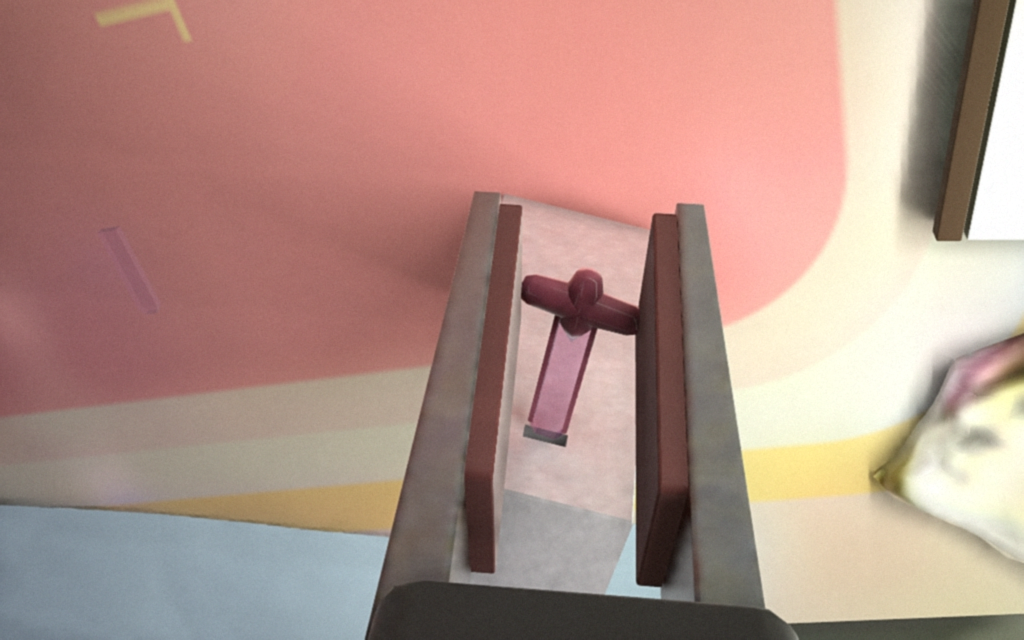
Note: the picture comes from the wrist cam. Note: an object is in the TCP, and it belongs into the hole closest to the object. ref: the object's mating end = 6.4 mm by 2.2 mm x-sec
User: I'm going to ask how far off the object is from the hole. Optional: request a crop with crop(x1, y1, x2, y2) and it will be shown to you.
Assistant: crop(460, 280, 680, 500)
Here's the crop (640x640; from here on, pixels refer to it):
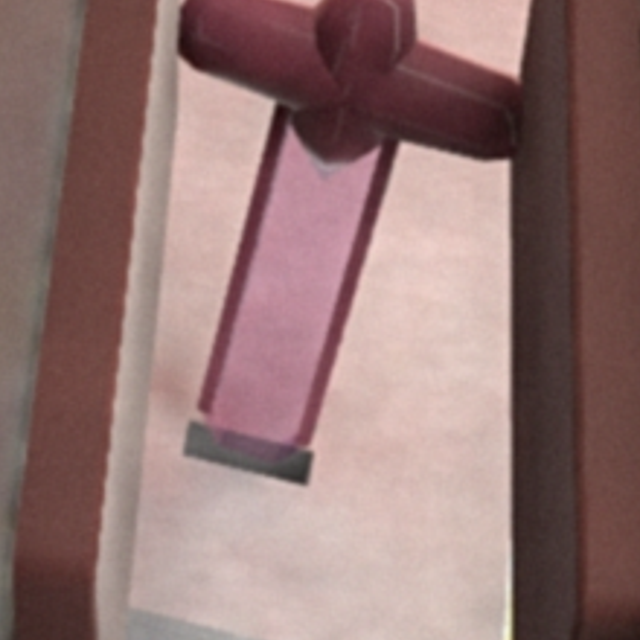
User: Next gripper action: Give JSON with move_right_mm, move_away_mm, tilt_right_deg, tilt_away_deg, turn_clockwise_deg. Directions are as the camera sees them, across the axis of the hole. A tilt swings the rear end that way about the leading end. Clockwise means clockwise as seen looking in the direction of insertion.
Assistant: {"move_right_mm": 0.1, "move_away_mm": 0.1, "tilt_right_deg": 1, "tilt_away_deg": 0, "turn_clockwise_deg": -7}
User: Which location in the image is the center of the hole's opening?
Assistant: [248, 453]
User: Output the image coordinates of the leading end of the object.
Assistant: [250, 443]
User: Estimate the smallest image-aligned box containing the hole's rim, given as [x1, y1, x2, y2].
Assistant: [181, 419, 314, 486]
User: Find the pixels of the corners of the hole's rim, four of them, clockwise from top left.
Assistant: [189, 419], [314, 451], [308, 486], [181, 455]
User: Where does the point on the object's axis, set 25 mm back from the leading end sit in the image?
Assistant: [350, 79]
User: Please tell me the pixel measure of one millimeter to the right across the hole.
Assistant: 18.3
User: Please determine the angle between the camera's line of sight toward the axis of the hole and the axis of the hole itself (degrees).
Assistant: 47.8°
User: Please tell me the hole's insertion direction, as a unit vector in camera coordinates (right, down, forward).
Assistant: [-0.19, 0.79, 0.59]
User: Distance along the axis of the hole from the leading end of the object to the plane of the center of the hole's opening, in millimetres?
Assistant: 1 mm
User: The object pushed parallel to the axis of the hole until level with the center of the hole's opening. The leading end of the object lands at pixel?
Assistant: [246, 454]
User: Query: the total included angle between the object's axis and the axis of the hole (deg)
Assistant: 0.9°
